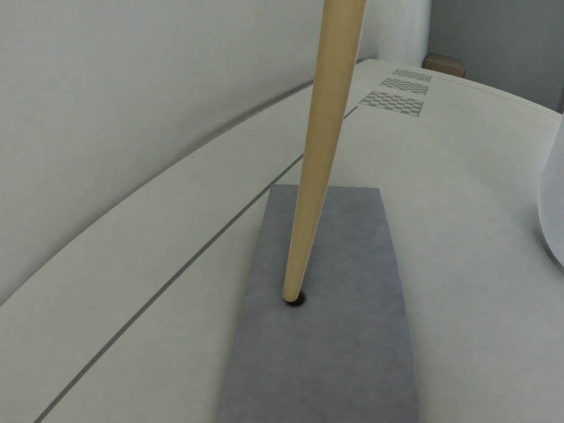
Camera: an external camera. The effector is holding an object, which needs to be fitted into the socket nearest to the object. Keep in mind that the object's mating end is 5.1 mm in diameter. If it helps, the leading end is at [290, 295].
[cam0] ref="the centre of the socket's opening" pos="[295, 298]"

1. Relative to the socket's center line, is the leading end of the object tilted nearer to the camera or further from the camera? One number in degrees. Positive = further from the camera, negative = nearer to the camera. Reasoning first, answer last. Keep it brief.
Leading end at [290, 295]
50 mm back along its center line: [314, 177]
If it were straight, that would be at [284, 155]
The difference has a component of 19.3 px nearer to the camera
At about 2.67 px/mm, that's 19.3 / 2.67 = 7.2 mm
Its tail end leans asin(7.2 / 50) = 8° that way, so its leading end points further from the camera
So: 8

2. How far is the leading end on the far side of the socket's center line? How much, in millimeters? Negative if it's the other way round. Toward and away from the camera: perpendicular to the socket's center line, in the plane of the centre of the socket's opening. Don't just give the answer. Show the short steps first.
Leading end at [290, 295], socket at [295, 298]
Gap along the axis ≈ 2.1 mm
Pushed straight in, it lands at [290, 299]
Its miss has a component of 0.9 px nearer to the camera
Scale that way ≈ 2.53 px/mm
Offset = 0.9 / 2.53 = 0.4 mm
So: -0.4
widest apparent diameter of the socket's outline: 20 px
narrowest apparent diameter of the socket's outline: 17 px
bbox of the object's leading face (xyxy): [282, 288, 297, 302]
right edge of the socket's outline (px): [305, 297]
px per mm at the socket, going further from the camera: 2.5
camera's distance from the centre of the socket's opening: 9.4 cm
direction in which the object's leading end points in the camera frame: [-0.07, 0.66, 0.74]
